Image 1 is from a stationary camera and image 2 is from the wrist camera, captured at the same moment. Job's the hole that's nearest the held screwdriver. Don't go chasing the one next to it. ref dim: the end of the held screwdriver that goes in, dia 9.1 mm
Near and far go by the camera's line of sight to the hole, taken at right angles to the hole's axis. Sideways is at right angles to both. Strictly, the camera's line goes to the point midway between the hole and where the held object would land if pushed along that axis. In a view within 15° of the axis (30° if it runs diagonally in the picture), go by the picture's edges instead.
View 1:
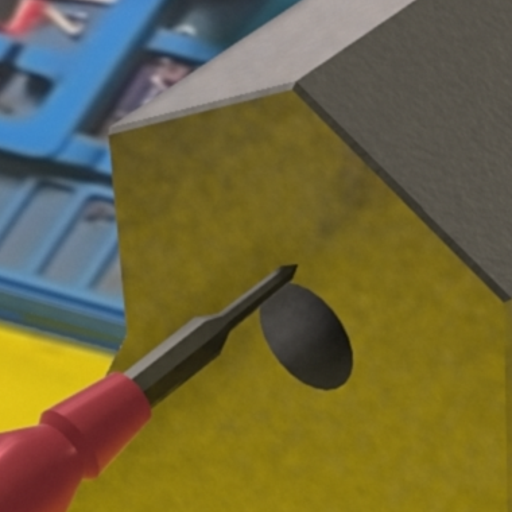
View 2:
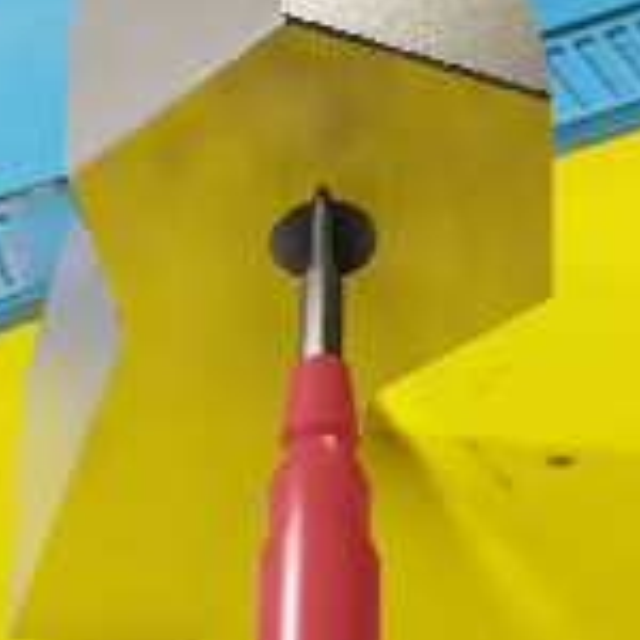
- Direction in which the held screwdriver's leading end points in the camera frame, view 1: [0.70, -0.58, 0.42]

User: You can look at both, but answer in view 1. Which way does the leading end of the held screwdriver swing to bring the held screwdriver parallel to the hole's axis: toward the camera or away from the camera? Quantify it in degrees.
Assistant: 10° away
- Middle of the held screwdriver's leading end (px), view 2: [323, 181]
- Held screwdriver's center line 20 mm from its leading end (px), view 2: [321, 370]
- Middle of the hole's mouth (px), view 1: [305, 336]
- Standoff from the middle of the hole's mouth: 1.5 mm
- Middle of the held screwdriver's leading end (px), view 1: [298, 263]

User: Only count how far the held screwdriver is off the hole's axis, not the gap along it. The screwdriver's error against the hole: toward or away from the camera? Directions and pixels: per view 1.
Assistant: Toward

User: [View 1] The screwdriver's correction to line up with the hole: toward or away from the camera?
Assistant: Away
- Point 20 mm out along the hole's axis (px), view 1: [152, 450]
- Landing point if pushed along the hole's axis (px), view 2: [321, 169]
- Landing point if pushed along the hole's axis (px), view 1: [310, 255]
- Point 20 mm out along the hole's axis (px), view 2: [338, 401]

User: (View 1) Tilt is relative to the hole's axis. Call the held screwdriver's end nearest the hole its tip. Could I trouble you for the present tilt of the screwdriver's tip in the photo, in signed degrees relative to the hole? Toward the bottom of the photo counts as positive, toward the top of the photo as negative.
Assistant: -2°

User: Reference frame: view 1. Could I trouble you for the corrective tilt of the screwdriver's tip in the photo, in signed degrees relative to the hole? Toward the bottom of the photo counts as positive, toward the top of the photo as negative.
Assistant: +2°
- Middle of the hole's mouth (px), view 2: [323, 241]
